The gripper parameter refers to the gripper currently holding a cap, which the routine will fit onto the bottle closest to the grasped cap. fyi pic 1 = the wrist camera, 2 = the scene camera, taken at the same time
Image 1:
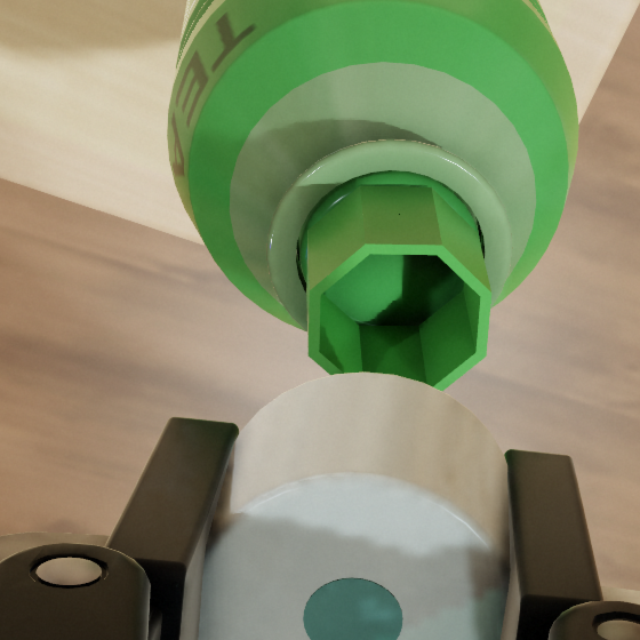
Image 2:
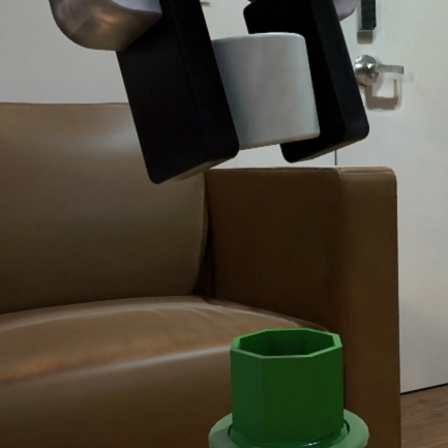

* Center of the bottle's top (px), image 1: [399, 324]
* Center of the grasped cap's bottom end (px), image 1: [368, 497]
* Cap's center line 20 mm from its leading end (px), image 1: [353, 615]
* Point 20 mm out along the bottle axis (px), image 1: [410, 411]
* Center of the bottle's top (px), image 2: [286, 342]
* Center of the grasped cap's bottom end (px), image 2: [249, 148]
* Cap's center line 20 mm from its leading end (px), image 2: [232, 51]
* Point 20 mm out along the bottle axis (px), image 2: [283, 248]
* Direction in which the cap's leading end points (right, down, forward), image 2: [0.16, 0.98, 0.07]
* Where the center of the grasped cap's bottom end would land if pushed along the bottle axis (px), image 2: [255, 345]
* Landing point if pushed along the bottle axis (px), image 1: [353, 301]
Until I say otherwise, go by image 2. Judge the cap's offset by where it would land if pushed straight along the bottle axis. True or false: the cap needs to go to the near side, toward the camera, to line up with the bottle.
False
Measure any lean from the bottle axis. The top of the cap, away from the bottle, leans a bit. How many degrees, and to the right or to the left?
8° to the left
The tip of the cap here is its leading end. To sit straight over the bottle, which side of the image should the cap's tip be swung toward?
Left
